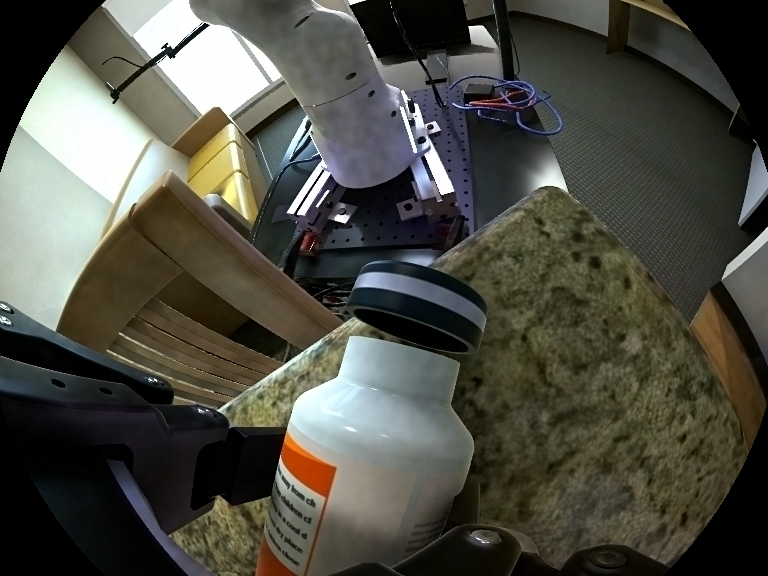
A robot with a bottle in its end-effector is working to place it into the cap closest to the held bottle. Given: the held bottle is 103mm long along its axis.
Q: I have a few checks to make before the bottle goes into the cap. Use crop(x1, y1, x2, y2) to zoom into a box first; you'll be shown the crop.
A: crop(210, 226, 560, 576)
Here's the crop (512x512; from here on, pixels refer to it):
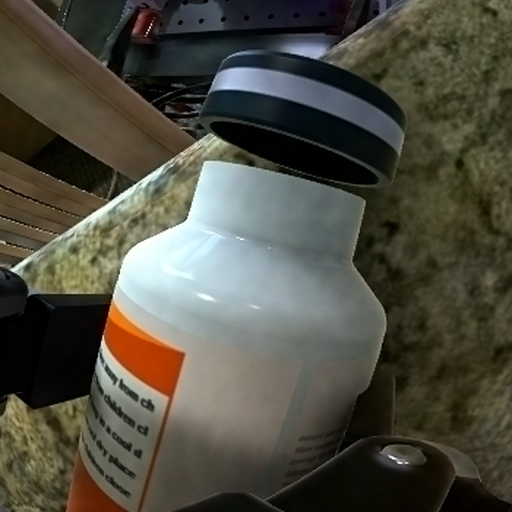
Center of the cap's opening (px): (293, 156)
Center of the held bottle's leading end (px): (284, 185)
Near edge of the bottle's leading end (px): (287, 174)
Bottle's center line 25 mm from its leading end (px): (250, 310)
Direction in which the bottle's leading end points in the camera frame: [0.26, -0.92, 0.31]
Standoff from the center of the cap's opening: 6 mm
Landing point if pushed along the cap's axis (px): (294, 156)
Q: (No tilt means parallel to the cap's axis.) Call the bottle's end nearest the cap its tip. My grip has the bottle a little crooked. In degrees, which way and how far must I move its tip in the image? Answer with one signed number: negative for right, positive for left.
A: -5°
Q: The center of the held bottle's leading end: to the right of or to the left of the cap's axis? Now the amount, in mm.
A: 0 mm
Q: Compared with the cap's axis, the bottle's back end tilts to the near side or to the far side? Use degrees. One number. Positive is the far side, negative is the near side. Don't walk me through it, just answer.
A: -1
